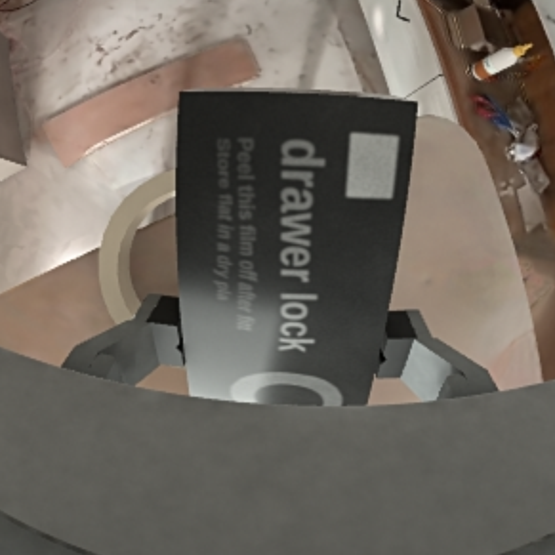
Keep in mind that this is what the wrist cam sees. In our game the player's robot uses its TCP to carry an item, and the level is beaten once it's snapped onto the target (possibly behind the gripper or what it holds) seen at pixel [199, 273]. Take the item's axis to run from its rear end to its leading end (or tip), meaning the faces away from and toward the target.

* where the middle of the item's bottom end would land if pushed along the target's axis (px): (263, 292)
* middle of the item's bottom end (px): (277, 311)

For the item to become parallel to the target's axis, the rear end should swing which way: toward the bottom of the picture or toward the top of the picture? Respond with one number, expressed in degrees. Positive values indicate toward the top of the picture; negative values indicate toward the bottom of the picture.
23.8

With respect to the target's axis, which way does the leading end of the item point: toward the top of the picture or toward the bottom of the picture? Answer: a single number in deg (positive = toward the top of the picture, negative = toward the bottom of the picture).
23.8
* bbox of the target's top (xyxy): [98, 166, 303, 371]
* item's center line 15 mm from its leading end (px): (275, 341)
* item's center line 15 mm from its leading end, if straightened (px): (285, 323)
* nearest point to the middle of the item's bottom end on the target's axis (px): (194, 288)

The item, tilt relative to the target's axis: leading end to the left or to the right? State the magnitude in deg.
right, 11.5°
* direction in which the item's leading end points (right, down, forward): [-0.03, -0.35, 0.94]

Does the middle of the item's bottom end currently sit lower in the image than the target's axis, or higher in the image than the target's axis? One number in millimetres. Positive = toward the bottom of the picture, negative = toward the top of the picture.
9

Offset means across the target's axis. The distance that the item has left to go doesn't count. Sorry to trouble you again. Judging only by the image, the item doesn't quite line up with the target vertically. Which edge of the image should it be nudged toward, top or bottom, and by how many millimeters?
Top, 9 mm

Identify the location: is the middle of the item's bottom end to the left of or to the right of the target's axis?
right
